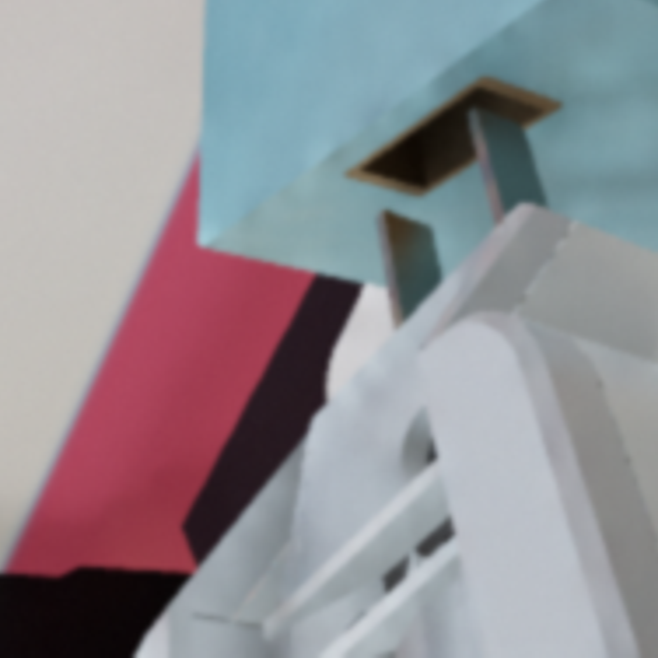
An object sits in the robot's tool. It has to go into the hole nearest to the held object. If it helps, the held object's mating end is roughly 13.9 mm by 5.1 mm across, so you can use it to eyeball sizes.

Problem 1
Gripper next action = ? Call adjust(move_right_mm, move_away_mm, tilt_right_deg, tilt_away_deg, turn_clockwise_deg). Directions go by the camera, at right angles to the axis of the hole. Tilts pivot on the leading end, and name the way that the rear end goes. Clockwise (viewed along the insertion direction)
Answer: adjust(0.4, 2.4, -6, 17, 0)
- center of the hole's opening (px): [450, 141]
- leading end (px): [448, 172]
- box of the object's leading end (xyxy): [373, 103, 525, 235]
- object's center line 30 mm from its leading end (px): [527, 512]
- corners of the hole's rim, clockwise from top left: [358, 170], [477, 86], [546, 110], [425, 189]
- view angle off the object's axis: 46°
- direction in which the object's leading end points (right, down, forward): [-0.18, -0.63, 0.76]
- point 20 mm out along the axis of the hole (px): [471, 375]
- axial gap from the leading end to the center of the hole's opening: 4.1 mm
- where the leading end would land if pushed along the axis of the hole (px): [444, 127]
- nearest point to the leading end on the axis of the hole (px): [453, 185]
